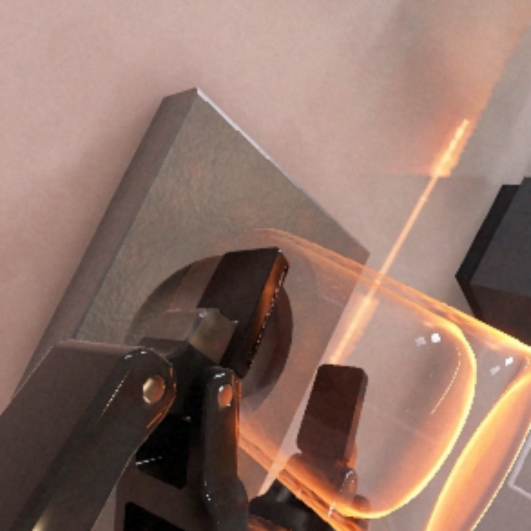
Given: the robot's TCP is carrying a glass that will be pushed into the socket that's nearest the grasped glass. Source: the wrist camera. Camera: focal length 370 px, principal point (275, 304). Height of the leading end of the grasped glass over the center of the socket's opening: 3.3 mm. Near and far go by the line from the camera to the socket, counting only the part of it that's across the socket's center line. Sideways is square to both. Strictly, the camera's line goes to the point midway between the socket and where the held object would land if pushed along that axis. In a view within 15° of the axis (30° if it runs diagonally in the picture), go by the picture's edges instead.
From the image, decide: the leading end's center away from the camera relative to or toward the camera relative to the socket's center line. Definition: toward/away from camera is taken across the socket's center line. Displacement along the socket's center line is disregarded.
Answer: away
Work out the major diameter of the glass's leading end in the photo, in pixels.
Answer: 191 px
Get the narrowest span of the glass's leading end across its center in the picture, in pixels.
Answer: 141 px
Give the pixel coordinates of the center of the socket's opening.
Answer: (220, 352)
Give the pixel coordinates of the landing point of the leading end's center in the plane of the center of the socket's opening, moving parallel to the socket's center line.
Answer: (248, 319)
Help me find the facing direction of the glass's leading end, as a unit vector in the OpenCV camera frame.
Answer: [-0.62, -0.34, 0.71]
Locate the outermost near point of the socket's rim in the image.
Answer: (138, 310)
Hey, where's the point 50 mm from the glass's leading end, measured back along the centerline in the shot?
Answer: (344, 381)
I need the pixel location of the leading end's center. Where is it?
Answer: (253, 322)
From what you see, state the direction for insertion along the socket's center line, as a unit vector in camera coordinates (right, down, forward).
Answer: [-0.64, -0.27, 0.72]
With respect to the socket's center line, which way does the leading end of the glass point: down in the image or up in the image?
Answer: up
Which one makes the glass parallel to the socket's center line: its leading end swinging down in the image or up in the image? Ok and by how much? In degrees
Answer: down, 4°
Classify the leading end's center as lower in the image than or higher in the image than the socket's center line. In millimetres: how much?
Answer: higher, 17.4 mm
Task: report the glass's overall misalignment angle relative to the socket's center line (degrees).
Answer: 4°
